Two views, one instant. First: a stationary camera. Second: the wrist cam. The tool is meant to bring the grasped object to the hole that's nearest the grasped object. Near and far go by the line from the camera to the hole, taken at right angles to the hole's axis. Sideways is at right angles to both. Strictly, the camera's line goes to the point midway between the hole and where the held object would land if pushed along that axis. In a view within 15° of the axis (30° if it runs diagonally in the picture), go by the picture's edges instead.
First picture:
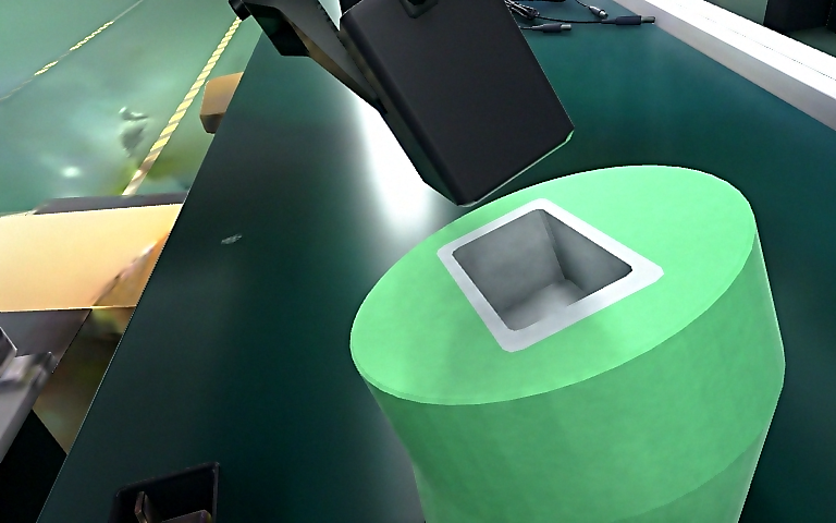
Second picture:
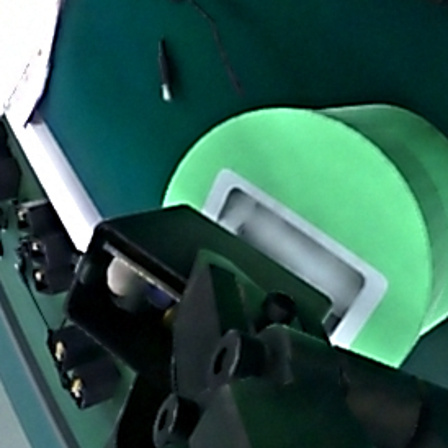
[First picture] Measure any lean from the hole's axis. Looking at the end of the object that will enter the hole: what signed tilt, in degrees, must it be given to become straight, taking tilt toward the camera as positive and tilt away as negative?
-5°
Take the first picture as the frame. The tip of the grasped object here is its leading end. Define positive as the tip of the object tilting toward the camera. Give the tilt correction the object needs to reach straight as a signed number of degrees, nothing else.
-5
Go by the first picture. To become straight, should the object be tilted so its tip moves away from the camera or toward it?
It should be tilted so its tip moves away from the camera.
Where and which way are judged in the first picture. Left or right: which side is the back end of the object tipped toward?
Left
